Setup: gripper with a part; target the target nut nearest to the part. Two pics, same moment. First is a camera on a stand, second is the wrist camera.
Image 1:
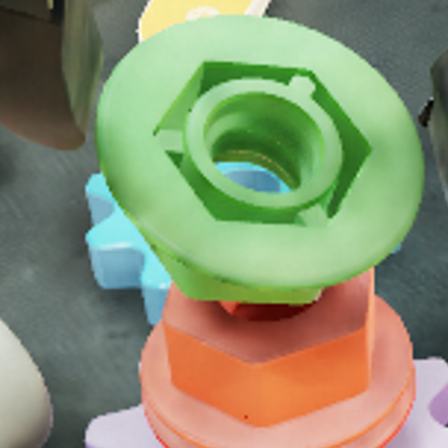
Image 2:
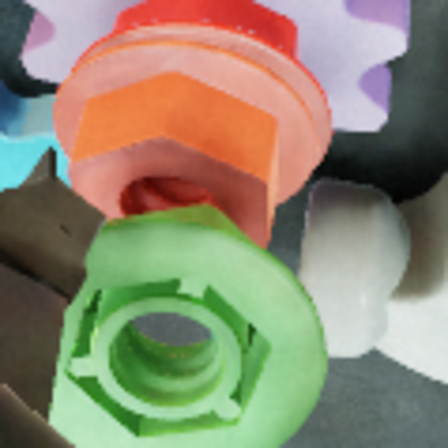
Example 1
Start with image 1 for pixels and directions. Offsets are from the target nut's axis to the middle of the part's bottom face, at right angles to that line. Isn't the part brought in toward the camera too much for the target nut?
Yes
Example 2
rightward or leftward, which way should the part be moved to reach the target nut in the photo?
rightward
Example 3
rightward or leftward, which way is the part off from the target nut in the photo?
leftward
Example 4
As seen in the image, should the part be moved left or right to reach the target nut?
Right
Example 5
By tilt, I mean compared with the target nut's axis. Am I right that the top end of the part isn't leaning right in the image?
No
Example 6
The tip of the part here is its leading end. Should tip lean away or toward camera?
toward
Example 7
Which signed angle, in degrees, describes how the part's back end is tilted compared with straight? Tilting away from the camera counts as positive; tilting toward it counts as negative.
-20°
